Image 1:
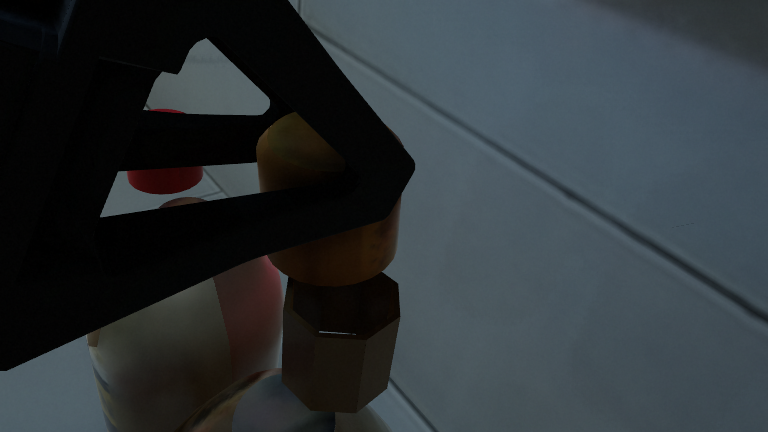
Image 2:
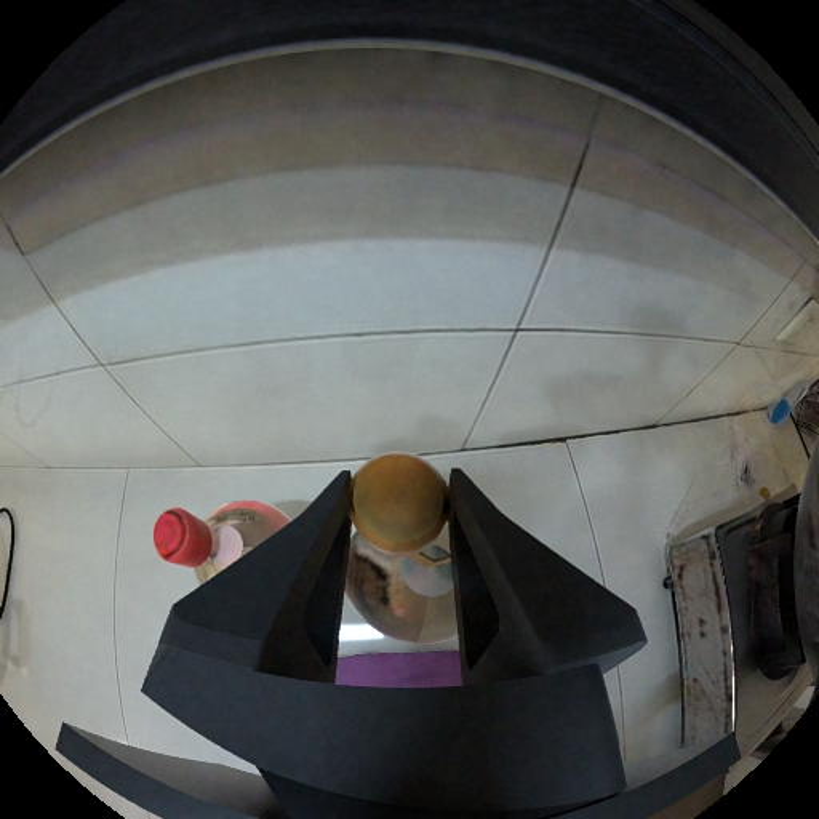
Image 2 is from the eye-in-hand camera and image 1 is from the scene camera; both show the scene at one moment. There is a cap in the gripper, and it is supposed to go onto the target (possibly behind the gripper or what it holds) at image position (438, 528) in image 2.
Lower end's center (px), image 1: (331, 239)
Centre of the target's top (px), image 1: (343, 295)
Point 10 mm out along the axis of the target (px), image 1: (346, 263)
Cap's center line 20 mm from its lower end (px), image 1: (333, 172)
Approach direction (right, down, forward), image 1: [-0.11, 0.80, 0.58]
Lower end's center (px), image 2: (400, 515)
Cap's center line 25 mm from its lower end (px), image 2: (403, 500)
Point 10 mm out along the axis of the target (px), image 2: (442, 523)
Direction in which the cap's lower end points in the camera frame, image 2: [-0.06, 0.48, 0.88]
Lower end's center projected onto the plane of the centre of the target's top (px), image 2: (399, 517)
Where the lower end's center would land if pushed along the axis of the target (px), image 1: (330, 251)
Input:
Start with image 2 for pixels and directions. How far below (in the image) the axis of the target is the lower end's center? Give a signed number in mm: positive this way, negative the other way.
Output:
-4.4
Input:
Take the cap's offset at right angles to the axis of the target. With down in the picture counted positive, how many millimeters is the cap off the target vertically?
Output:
-4.4 mm
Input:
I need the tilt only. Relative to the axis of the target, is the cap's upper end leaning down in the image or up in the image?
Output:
Down
